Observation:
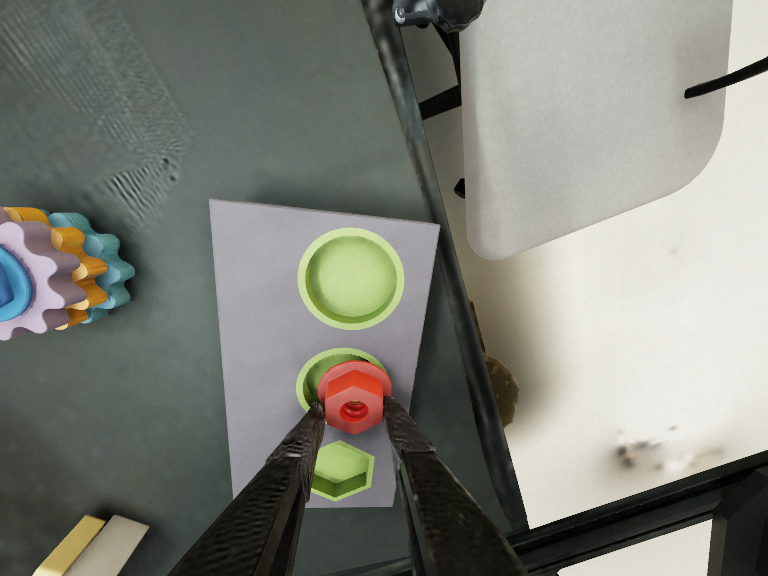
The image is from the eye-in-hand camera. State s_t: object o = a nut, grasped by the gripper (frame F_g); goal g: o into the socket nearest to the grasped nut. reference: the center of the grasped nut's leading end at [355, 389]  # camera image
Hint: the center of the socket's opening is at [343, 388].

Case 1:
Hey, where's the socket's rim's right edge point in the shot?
[383, 390]
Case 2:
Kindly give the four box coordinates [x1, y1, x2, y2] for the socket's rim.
[302, 353, 383, 421]
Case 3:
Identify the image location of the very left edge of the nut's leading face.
[318, 388]
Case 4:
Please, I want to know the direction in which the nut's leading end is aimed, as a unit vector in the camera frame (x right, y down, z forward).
[-0.07, -0.37, 0.93]
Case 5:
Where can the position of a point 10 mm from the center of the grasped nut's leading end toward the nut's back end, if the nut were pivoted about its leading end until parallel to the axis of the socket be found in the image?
[354, 404]
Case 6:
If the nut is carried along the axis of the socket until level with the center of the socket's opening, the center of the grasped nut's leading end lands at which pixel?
[355, 386]
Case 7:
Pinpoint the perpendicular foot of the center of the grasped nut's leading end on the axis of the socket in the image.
[343, 392]
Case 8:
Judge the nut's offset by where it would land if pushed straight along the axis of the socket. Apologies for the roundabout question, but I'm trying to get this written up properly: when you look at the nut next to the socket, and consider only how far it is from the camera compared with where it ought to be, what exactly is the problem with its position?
It's too close to the camera
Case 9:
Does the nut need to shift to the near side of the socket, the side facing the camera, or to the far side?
far
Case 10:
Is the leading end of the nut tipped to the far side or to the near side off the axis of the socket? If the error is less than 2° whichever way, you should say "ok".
near side
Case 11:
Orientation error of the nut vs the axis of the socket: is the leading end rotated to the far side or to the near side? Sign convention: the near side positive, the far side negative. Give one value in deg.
5
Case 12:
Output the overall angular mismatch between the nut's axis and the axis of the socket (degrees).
5°
